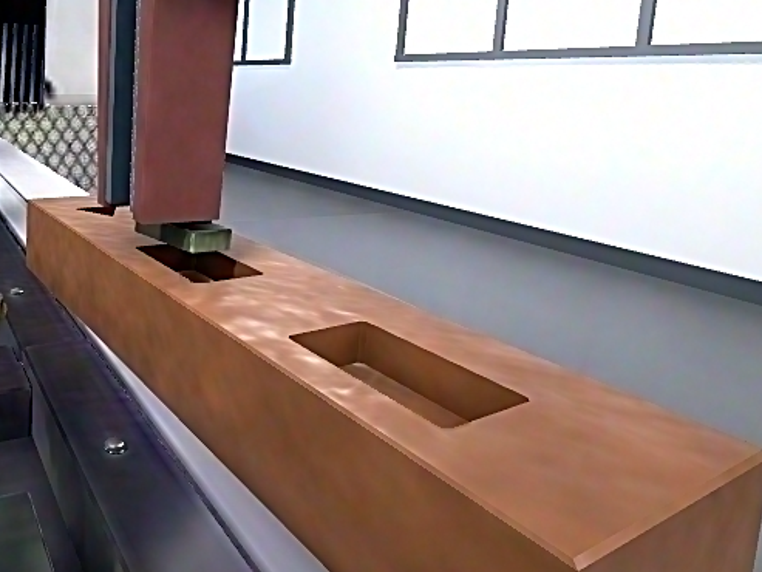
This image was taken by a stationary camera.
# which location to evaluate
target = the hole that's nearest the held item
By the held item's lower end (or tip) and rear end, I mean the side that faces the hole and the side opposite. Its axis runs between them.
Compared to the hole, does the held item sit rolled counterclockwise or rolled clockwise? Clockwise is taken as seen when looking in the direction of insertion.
Counterclockwise
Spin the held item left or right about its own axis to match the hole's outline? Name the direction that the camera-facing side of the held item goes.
Left
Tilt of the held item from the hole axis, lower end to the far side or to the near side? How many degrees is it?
3° to the near side
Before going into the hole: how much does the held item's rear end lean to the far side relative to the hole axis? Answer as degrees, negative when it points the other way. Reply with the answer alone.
3
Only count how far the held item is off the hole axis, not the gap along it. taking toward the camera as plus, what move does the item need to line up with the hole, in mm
+5.0 mm
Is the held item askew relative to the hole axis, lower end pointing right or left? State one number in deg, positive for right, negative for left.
-2
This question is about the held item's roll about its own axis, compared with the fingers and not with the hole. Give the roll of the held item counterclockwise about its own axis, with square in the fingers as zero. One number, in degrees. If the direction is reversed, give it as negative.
11
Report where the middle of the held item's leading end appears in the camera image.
x=180, y=239
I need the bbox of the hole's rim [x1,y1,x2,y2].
[133, 240, 266, 284]
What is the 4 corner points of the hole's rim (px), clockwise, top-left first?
x=133, y=247, x=195, y=240, x=266, y=274, x=196, y=284
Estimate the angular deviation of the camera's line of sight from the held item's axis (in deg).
78
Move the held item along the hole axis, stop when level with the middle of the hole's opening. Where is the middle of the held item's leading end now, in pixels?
x=180, y=252
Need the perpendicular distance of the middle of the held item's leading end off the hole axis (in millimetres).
6.3
